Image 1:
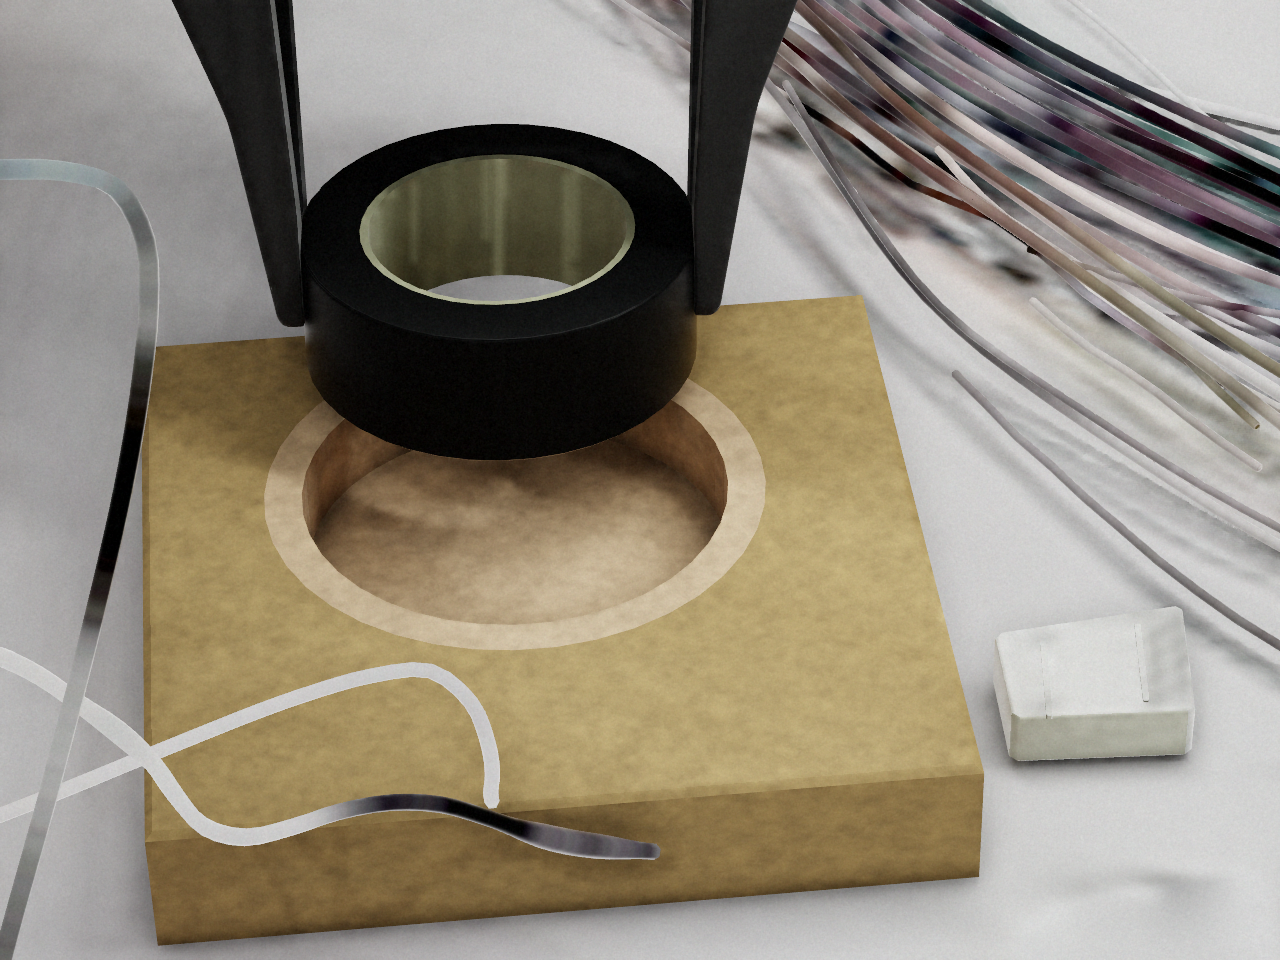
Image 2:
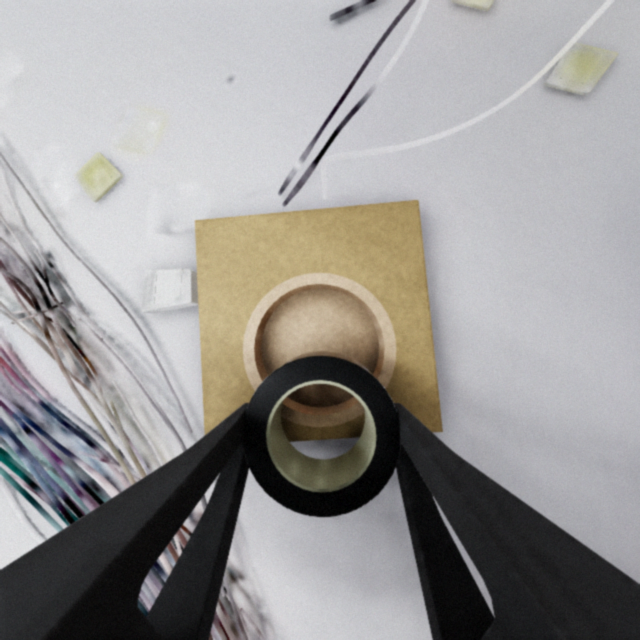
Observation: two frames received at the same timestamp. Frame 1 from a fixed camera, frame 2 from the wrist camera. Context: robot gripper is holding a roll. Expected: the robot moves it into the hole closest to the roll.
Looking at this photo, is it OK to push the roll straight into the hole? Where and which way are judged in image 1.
No. Move the roll 29.5 mm towards the camera. Then guide it straight in.
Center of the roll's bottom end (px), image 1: (501, 346)
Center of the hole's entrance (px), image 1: (515, 487)
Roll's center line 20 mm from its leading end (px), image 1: (497, 232)
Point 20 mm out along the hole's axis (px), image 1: (509, 373)
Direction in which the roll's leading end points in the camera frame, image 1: [0.01, 0.80, 0.60]
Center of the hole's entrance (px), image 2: (318, 348)
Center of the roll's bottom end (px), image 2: (322, 416)
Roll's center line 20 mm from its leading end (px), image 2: (320, 434)
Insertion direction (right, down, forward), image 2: [0.03, 0.06, 1.00]
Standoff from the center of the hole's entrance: 3.2 mm
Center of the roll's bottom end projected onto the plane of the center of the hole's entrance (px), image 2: (322, 413)
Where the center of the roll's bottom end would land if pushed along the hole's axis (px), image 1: (502, 364)

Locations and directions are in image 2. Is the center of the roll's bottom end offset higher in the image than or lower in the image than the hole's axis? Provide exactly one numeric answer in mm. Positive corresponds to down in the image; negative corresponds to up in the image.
29.5

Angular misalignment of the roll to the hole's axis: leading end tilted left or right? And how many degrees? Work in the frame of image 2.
0°

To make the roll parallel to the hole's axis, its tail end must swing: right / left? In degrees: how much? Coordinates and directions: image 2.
0°
